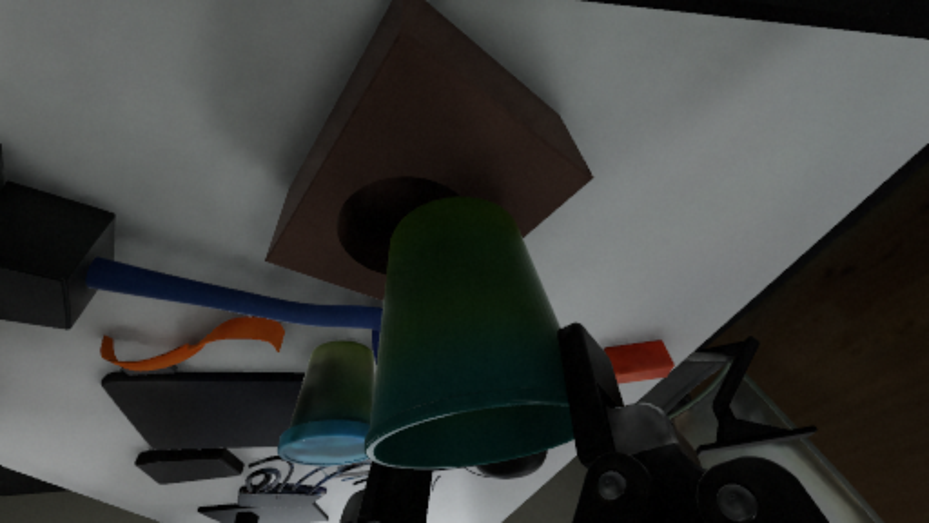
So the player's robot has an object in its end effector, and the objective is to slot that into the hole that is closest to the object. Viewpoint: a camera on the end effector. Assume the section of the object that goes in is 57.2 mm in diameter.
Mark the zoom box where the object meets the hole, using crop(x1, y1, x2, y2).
crop(270, 80, 690, 500)
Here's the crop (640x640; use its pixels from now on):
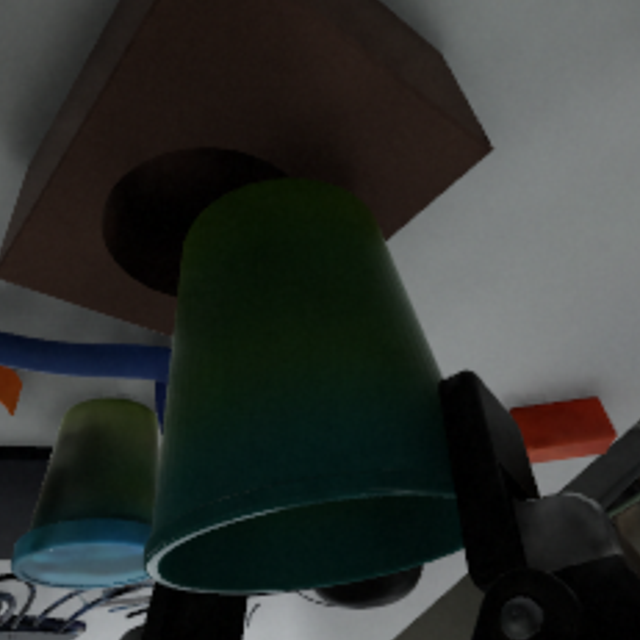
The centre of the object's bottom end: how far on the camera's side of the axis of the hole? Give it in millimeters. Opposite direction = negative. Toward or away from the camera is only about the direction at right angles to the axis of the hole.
2.7
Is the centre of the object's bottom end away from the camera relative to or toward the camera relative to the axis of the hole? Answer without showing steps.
Toward
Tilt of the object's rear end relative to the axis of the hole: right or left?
Right
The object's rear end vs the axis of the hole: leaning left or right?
Right
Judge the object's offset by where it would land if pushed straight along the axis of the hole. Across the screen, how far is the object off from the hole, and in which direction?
19.3 mm to the right
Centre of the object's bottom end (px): (281, 246)
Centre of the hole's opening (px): (210, 234)
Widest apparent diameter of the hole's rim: 212 px
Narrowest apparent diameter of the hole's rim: 153 px
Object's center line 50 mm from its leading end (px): (307, 420)
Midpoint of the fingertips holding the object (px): (332, 436)
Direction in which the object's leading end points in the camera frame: [-0.13, -0.78, 0.61]
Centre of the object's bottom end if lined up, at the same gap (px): (210, 258)
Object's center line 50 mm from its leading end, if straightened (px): (302, 414)
